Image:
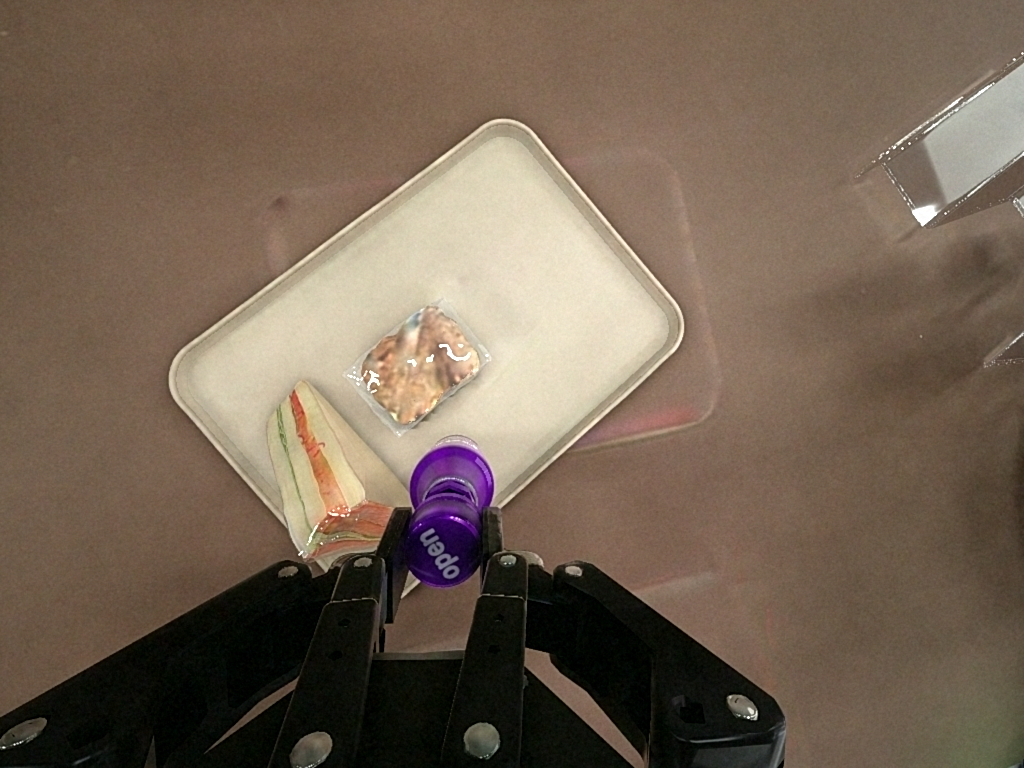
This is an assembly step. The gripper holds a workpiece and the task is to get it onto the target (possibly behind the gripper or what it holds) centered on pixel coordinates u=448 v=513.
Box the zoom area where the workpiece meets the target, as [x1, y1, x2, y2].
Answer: [360, 440, 520, 600]
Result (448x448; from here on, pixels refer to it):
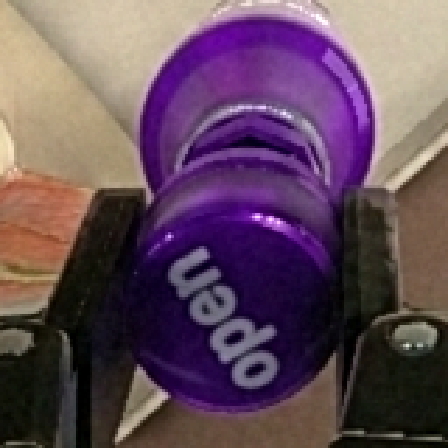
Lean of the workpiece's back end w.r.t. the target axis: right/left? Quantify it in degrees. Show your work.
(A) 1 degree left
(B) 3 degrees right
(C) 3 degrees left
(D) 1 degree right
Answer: Leading end at (245, 248)
10 mm back along its center line: (238, 284)
If it were straight, that would be at (242, 269)
The difference has a component of 3.6 px left
At about 7.78 px/mm, that's 3.6 / 7.78 = 0.5 mm
Its back end leans asin(0.5 / 10) = 3° that way, so its leading end points right
Final answer: C
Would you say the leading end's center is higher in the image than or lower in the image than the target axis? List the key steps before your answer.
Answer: Leading end at (245, 248), target at (249, 205)
Gap along the axis ≈ 17.6 mm
Pushed straight on, it lands at (249, 216)
Its miss has a component of 11.6 px down in the image
Scale that way ≈ 6.63 px/mm
Offset = 11.6 / 6.63 = 1.7 mm
Final answer: Lower
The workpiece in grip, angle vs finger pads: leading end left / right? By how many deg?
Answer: 1 degree right
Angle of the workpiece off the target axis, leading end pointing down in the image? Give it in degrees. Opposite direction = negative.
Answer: -11
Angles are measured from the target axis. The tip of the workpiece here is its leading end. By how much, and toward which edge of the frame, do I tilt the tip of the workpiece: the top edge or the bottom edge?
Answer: 11° toward the bottom edge
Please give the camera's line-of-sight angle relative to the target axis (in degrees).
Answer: 13
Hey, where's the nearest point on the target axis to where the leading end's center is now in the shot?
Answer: (244, 235)
